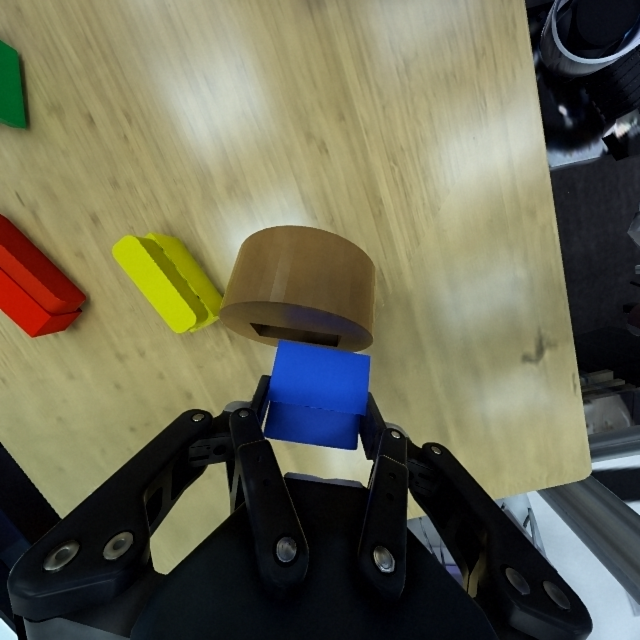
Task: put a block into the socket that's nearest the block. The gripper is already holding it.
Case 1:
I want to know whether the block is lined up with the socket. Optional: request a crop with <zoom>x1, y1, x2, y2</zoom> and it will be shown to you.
<zoom>190, 250, 470, 530</zoom>
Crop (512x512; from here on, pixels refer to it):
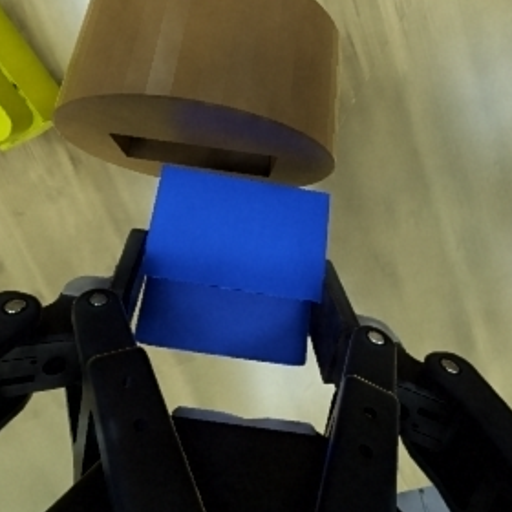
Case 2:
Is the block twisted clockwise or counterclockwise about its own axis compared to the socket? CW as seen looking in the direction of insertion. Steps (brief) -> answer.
Across its leading end, its midline runs from (164, 173) to (317, 200)
Matched to the socket, that would run from (165, 175) to (319, 199)
So it's rolled about 5° clockwise
Answer: Clockwise
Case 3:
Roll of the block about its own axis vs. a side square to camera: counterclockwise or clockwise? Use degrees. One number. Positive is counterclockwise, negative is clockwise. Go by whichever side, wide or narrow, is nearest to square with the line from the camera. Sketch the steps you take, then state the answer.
Across its leading end, its midline runs from (164, 173) to (317, 200)
Square to the camera, that would run from (165, 175) to (320, 198)
So it's rolled about 6° clockwise
Answer: -6
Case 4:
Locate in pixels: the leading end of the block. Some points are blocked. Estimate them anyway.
(242, 187)
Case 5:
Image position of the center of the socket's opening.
(195, 157)
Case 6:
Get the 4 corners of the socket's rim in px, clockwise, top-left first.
(107, 132), (278, 156), (269, 177), (127, 157)
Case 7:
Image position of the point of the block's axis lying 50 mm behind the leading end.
(222, 322)
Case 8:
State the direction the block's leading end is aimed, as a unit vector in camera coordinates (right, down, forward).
[0.15, -0.93, 0.35]
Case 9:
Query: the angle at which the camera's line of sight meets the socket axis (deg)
74°
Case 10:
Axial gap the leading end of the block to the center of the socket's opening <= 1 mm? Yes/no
No
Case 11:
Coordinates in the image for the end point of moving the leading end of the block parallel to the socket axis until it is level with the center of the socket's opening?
(245, 166)
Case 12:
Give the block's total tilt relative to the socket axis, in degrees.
1°
